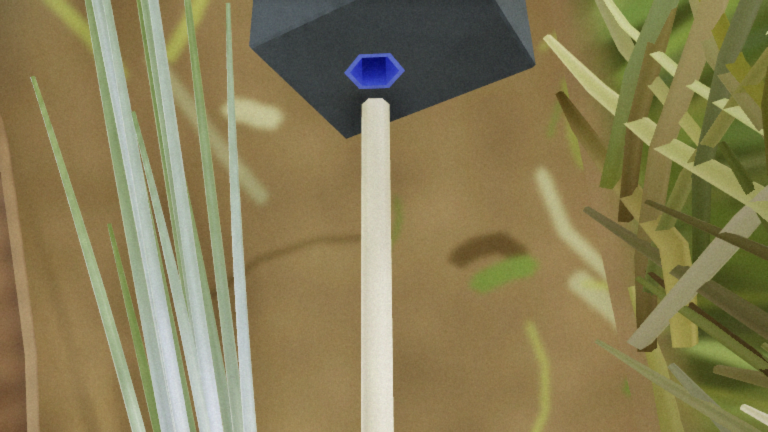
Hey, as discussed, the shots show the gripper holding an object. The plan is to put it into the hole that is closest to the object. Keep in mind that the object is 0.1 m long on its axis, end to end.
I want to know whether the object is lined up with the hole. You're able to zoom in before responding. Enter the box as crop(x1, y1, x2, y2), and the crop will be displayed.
crop(210, 0, 500, 290)
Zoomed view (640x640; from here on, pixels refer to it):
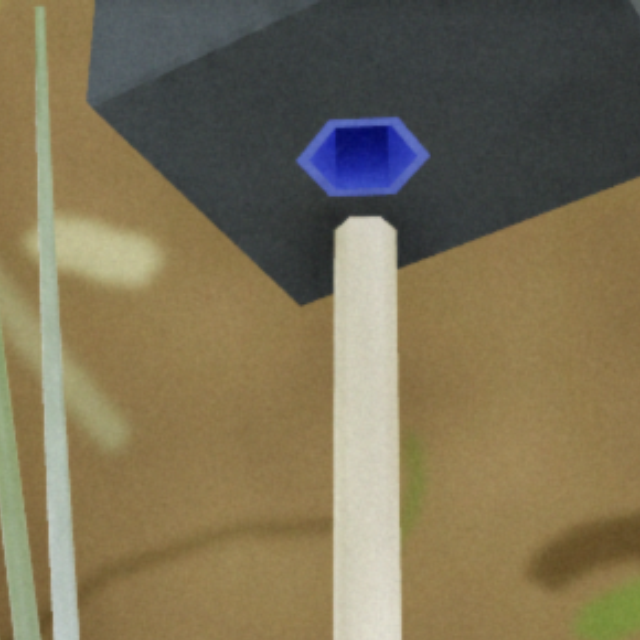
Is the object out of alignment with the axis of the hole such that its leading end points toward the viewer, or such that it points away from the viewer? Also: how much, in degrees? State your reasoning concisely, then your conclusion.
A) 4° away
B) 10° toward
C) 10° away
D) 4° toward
Leading end at (365, 230)
20 mm back along its center line: (366, 467)
If it were straight, that would be at (369, 445)
The difference has a component of 25.1 px away from the viewer
At about 7.29 px/mm, that's 25.1 / 7.29 = 3.4 mm
Its tail end leans asin(3.4 / 20) = 10° that way, so its leading end points toward the viewer
Answer: B
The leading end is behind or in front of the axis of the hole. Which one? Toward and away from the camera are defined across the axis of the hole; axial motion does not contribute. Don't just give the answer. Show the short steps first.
Leading end at (365, 230), hole at (363, 158)
Gap along the axis ≈ 3.3 mm
Pushed straight in, it lands at (364, 198)
Its miss has a component of 40.2 px away from the viewer
Scale that way ≈ 8.55 px/mm
Offset = 40.2 / 8.55 = 4.7 mm
Answer: behind
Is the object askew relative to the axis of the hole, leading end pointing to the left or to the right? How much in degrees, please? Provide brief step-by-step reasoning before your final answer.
Leading end at (365, 230)
20 mm back along its center line: (366, 467)
If it were straight, that would be at (369, 445)
The difference has a component of 3.8 px to the left
At about 13.65 px/mm, that's 3.8 / 13.65 = 0.3 mm
Its tail end leans asin(0.3 / 20) = 1° that way, so its leading end points to the right
Answer: right, 1°
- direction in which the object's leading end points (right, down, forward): [-0.01, -0.93, 0.37]
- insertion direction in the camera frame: [-0.02, -0.85, 0.52]
